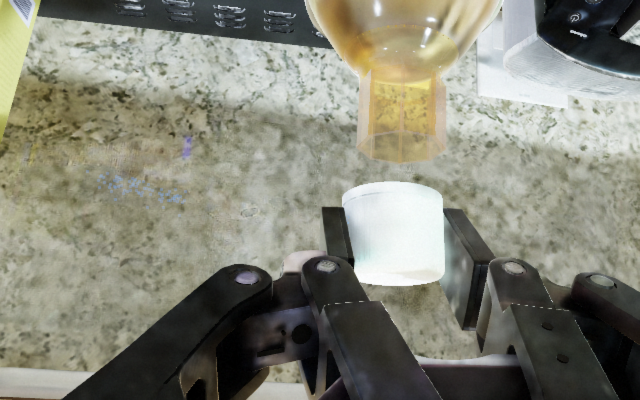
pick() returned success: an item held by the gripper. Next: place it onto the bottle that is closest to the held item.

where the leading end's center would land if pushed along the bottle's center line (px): [392, 163]
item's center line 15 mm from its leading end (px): [390, 245]
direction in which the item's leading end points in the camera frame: [0.06, -0.93, 0.36]
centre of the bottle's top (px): [400, 148]
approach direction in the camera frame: [0.06, -0.95, 0.29]
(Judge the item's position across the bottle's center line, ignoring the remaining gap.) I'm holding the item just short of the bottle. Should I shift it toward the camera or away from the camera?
I should shift it toward the camera.
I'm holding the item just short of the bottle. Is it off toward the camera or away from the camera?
It's off away from the camera.
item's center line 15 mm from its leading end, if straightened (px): [390, 246]
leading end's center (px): [391, 199]
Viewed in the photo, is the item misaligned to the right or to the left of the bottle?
Left
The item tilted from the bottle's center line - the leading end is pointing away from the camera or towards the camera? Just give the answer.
away
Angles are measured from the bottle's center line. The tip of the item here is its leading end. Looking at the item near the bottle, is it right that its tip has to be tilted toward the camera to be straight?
Yes
